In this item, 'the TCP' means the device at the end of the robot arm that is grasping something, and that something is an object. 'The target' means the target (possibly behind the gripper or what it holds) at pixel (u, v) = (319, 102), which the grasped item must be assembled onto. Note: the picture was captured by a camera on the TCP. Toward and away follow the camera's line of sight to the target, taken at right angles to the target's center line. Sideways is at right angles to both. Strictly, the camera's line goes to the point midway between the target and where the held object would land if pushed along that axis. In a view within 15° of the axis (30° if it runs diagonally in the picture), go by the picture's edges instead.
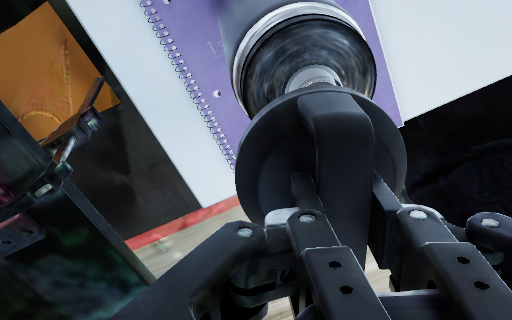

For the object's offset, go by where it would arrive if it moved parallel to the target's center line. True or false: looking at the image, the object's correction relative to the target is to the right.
True

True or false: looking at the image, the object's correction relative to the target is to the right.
True

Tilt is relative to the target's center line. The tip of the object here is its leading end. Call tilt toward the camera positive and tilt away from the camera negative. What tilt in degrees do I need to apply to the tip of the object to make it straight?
+11°

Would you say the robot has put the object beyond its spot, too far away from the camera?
Yes

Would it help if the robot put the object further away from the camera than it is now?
No

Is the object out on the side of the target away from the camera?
Yes
